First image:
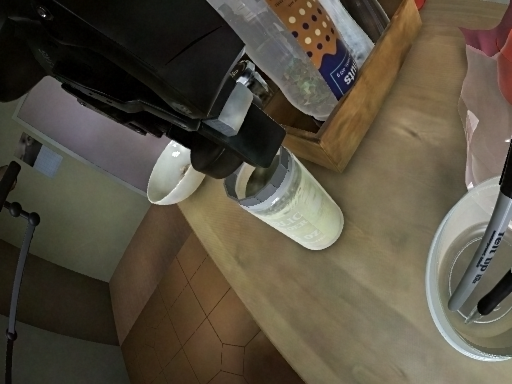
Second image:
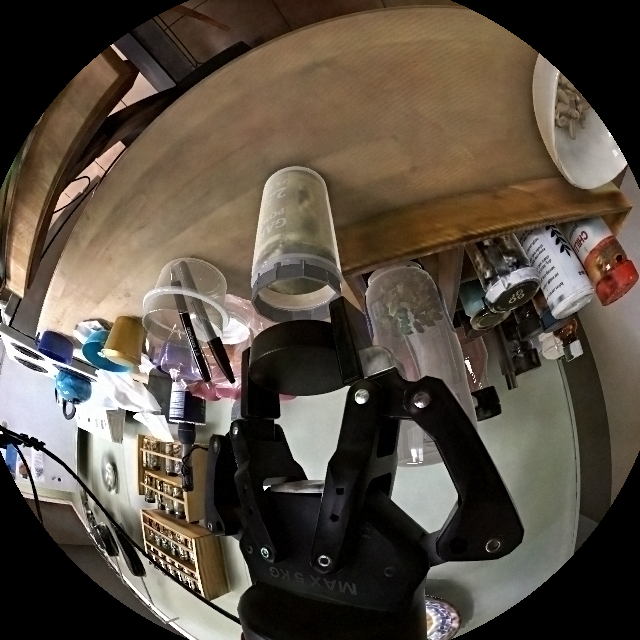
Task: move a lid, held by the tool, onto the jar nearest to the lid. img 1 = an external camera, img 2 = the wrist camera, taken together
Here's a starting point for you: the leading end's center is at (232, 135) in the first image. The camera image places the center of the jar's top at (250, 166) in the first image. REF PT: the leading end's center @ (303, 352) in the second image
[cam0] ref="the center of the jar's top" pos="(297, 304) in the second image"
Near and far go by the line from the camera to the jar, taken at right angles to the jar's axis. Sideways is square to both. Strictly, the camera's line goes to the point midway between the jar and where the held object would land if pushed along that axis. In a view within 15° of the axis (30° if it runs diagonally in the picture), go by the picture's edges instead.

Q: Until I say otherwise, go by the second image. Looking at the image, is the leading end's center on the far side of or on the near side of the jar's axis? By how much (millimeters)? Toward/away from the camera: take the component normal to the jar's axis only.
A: 7.2 mm to the far side

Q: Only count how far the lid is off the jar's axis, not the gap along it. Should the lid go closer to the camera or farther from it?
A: Closer

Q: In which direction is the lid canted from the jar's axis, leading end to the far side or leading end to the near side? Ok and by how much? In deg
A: 11° to the far side

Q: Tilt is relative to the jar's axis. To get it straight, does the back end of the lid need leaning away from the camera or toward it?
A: Away from the camera
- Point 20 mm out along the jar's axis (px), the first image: (227, 149)
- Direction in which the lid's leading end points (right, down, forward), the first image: [0.75, 0.30, 0.59]
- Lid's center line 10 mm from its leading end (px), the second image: (304, 370)
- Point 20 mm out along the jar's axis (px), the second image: (298, 341)
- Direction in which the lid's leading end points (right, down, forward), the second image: [-0.06, -0.78, 0.63]
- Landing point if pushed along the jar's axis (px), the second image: (301, 311)
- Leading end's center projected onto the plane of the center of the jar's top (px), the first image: (258, 157)
